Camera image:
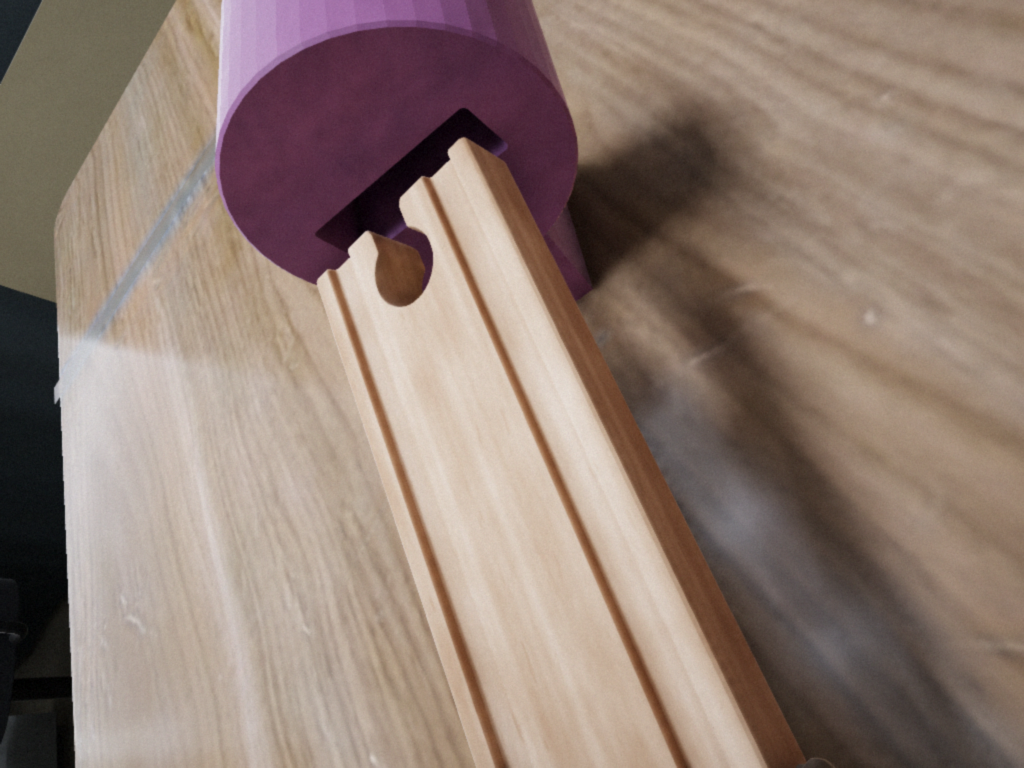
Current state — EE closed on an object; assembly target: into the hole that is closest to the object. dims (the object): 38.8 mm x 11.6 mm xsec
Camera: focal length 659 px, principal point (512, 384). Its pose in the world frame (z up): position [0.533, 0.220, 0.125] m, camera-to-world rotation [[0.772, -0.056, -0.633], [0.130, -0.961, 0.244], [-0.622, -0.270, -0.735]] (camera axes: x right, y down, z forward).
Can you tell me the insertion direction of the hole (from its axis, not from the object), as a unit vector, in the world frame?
[-0.39, 0.92, 0.00]
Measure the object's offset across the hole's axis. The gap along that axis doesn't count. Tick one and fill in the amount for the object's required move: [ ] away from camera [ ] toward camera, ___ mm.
Away from camera, 3 mm
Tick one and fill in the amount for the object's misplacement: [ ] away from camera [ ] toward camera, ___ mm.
Toward camera, 3 mm
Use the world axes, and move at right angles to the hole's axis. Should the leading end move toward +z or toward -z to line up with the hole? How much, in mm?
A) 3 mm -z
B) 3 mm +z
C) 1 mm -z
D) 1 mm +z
A
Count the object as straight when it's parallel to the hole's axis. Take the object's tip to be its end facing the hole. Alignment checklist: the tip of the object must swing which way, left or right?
right
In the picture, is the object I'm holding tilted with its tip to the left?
Yes
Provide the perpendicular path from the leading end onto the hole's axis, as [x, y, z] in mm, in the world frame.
[-1.2, -0.5, -3.0]
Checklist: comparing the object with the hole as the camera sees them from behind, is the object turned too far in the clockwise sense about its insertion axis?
No
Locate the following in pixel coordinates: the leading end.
(405, 222)
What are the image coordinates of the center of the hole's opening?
(407, 192)
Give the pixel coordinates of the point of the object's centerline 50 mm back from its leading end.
(513, 484)
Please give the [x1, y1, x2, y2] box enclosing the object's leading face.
[312, 131, 506, 293]
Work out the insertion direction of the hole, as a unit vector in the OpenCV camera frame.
[-0.18, -0.86, 0.47]
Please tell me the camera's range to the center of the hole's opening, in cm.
12.9 cm
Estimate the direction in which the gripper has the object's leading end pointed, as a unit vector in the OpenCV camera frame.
[-0.37, -0.85, 0.36]
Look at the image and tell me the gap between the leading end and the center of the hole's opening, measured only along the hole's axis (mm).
10 mm
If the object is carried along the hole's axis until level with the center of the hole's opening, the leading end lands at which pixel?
(399, 180)
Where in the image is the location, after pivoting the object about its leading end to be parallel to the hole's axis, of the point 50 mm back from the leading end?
(445, 492)
